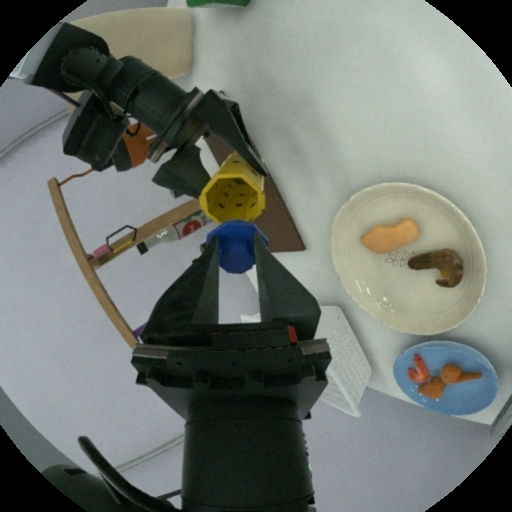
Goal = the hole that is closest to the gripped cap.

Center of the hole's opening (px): (231, 202)
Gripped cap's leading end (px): (236, 236)
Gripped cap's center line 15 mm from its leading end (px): (236, 249)
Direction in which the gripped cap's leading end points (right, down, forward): [-0.08, -0.71, 0.70]
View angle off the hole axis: 26 degrees
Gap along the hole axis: 0.7 cm
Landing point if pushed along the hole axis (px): (237, 231)
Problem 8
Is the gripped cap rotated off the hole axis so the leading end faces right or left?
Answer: Left
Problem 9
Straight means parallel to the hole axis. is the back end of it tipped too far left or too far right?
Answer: right
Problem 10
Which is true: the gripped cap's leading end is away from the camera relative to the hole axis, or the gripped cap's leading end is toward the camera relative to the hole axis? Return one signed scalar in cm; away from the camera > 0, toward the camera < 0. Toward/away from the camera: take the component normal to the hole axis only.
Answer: 2.5
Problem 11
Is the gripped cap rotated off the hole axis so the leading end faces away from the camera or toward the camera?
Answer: Toward
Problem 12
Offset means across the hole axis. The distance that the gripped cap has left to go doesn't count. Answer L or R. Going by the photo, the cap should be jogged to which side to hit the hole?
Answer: L
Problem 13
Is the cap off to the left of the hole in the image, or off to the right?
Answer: It's off to the right.
